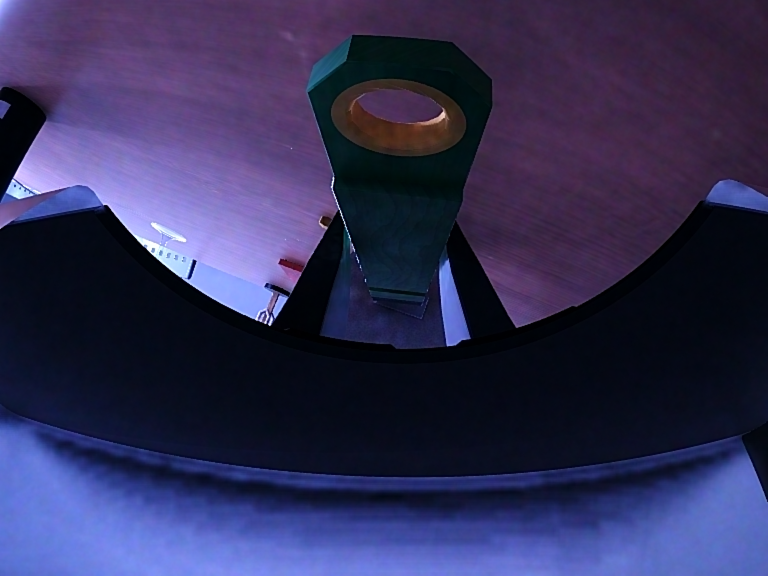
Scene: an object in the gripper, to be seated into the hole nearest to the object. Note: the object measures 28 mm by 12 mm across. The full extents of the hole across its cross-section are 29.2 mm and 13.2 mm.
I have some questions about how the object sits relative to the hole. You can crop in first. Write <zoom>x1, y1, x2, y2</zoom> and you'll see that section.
<zoom>330, 220, 480, 370</zoom>
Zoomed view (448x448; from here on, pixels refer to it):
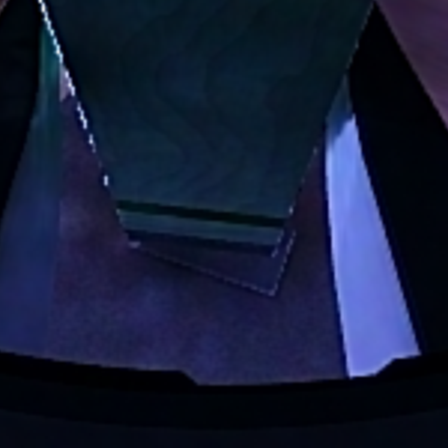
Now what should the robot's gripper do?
Swing the object's rear end 2.7° up in the image, pivoting on its leading end. Twist it 13.0° clockwise, as seen from its rear end. Move the object 2 mm right and 4 mm down in the image. Then push it straight in.
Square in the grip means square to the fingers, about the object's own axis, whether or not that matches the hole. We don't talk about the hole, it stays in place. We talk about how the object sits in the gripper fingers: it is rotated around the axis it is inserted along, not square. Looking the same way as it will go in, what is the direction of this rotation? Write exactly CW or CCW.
CW
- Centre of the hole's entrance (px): [212, 238]
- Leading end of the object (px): [203, 217]
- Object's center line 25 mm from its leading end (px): [204, 191]
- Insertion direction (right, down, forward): [0.03, 0.24, 0.97]
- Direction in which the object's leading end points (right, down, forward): [0.03, 0.19, 0.98]
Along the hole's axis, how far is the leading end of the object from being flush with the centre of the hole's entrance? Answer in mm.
Hard to tell from nearly end-on: roughly 0 to 12 mm. A side view would help.
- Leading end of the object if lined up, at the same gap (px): [212, 237]
